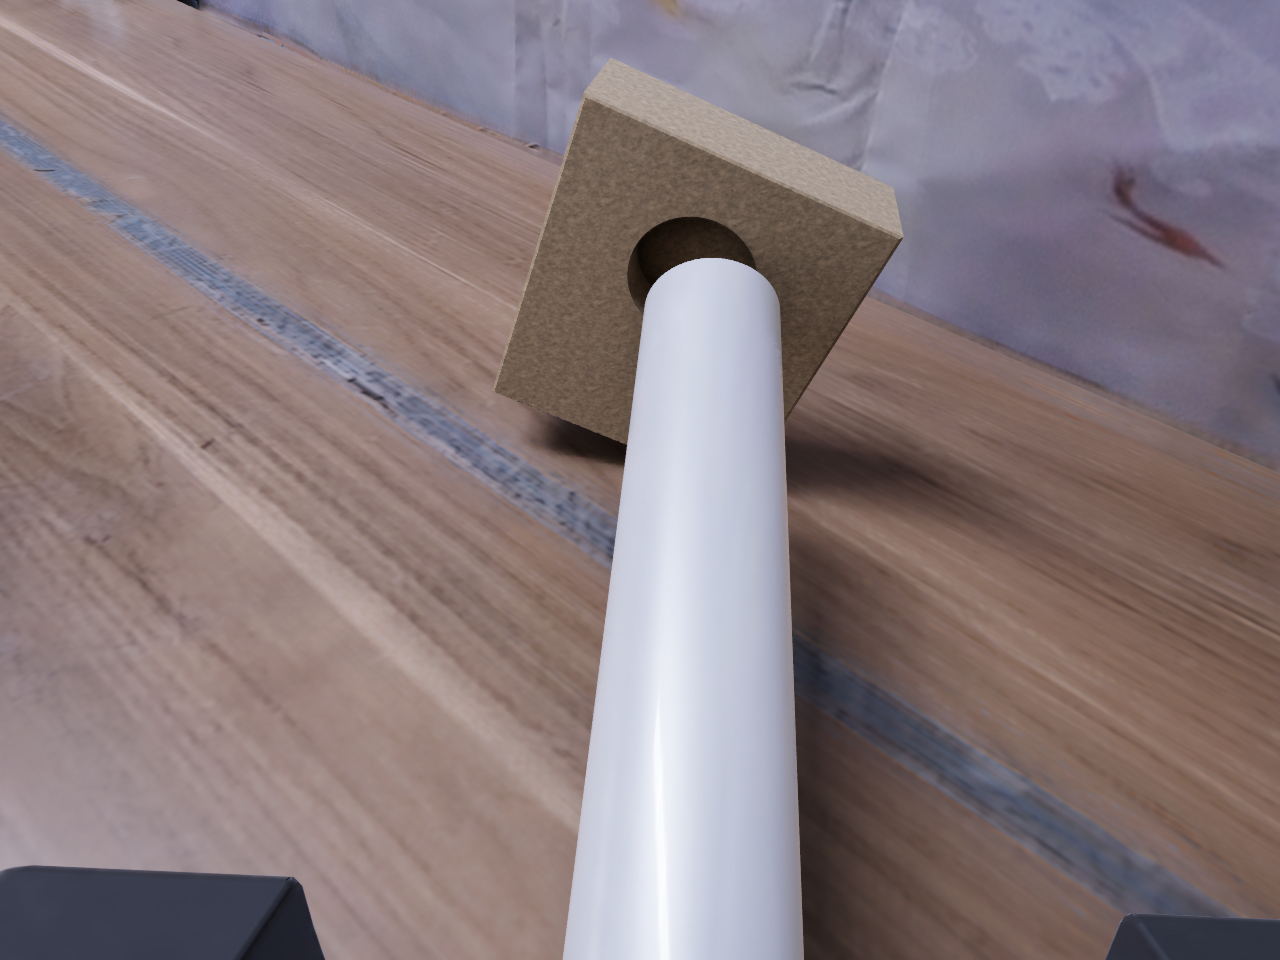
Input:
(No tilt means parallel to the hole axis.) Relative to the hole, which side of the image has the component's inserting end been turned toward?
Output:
Left
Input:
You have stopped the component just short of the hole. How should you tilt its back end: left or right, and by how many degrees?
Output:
Left, 6°
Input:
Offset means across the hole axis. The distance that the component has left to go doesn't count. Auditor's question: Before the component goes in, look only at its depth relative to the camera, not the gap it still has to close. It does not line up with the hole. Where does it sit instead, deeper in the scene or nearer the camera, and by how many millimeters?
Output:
Nearer the camera, 2.1 mm
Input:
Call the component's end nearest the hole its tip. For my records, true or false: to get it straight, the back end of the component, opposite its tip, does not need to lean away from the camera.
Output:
True
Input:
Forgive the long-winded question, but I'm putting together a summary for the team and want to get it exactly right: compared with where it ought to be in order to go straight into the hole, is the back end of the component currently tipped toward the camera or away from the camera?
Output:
Away
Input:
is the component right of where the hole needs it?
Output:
yes
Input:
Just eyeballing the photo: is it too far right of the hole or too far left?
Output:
It's too far right.
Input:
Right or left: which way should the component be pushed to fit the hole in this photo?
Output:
It should be pushed to the left.
